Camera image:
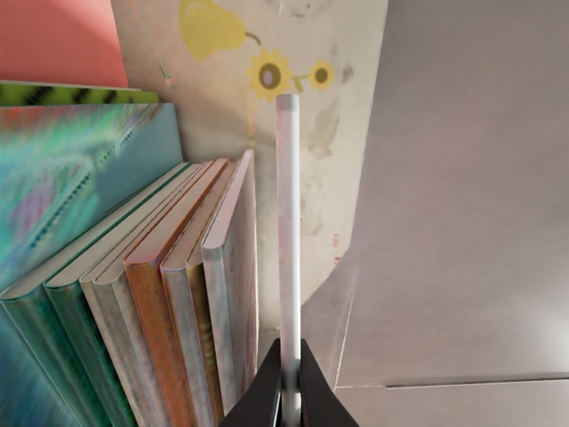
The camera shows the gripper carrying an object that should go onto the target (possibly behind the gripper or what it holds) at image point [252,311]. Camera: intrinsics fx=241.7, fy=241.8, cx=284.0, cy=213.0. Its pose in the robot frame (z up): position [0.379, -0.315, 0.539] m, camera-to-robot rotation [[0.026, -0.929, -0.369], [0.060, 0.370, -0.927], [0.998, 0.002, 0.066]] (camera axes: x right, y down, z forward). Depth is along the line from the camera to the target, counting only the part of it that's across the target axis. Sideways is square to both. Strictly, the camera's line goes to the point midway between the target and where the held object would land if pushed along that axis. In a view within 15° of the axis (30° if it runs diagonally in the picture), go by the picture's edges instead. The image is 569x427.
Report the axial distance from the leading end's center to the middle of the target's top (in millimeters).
23.6 mm

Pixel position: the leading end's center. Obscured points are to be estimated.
[286, 307]

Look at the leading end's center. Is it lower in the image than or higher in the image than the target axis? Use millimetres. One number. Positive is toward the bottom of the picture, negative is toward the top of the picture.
-1.8

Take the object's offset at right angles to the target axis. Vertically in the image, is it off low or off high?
High

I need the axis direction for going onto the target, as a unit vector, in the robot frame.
[0.00, 0.00, -1.00]

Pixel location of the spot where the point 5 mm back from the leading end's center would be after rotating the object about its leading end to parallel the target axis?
[293, 307]

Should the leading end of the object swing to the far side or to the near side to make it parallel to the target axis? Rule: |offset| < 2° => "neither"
Near side

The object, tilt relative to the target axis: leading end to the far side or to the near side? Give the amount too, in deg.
Far side, 5.2°

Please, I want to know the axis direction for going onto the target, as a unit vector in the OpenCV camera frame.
[-1.00, 0.00, -0.07]

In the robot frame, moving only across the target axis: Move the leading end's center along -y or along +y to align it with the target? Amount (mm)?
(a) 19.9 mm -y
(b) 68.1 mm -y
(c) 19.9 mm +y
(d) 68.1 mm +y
a

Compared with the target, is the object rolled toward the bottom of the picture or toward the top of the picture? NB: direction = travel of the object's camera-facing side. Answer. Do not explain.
Up

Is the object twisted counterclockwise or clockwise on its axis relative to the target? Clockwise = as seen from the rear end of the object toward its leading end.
Clockwise

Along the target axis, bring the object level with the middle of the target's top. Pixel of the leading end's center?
[249, 308]

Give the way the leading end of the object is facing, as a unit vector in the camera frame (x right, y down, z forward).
[-1.00, 0.01, 0.03]

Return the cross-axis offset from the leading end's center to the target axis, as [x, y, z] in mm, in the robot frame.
[-21.3, -19.9, 0.0]

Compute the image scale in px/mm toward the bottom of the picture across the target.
1.4

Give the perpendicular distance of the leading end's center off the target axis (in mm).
29.2 mm
